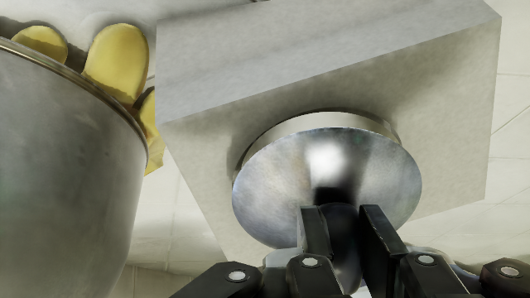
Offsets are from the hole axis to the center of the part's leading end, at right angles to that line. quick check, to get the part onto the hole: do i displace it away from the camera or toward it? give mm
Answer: away from the camera, 14.9 mm

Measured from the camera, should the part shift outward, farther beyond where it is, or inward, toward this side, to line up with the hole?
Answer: Outward

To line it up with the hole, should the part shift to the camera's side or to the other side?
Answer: the other side

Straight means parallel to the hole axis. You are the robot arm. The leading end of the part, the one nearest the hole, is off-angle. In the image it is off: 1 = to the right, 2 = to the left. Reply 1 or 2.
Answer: 1
